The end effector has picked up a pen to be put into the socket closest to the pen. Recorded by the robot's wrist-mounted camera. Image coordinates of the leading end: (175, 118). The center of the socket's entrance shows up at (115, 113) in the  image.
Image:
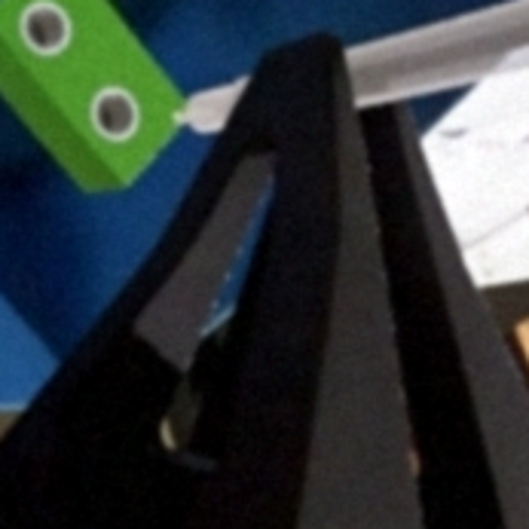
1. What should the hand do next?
Shift the pen 3.7 mm toward the top of the picture and 3.7 mm away from the viewer. Then slide it straight in.
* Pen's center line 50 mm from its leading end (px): (368, 74)
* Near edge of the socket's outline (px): (96, 118)
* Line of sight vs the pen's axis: 33°
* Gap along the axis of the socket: 27.6 mm
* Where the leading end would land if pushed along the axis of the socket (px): (104, 134)
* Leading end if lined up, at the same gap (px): (186, 95)
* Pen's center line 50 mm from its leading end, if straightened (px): (372, 69)
